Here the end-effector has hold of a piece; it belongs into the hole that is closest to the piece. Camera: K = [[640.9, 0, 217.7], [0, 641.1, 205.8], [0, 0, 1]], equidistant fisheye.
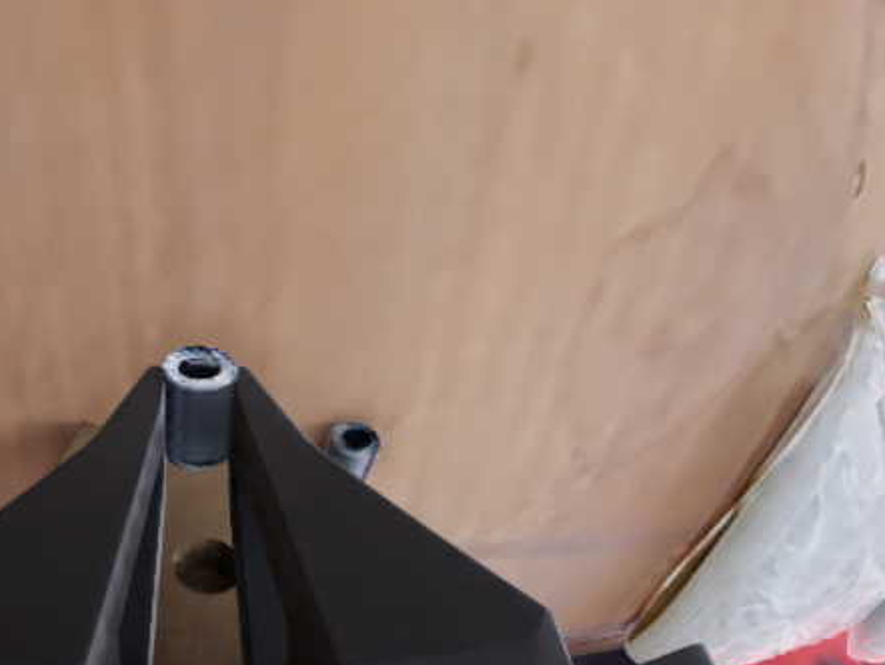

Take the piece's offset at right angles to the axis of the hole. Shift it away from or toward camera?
Toward
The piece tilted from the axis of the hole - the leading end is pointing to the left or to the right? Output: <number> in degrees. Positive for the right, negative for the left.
6
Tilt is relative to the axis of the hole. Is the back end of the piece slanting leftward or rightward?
It slants leftward.
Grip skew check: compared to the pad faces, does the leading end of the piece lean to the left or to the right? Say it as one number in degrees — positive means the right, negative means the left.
0
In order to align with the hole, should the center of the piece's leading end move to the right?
Yes
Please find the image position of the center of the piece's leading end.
x=197, y=448
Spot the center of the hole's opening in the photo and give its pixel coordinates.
x=207, y=565
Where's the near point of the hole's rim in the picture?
x=202, y=593
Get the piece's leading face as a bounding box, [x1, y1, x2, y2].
[162, 425, 232, 473]
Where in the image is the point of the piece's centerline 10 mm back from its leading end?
x=198, y=405
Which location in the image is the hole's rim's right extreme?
x=243, y=571
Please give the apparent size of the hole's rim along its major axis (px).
73 px
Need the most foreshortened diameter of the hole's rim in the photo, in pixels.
55 px
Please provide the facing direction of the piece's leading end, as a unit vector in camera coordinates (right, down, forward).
[-0.03, 0.93, 0.36]
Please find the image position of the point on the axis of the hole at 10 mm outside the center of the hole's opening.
x=214, y=536
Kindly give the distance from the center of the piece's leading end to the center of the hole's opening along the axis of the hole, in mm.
29 mm
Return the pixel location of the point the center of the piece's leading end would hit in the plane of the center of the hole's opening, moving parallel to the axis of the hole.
x=180, y=544
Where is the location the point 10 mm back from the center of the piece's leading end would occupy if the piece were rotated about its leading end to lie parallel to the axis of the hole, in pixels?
x=205, y=406
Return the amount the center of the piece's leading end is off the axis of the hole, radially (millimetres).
8 mm
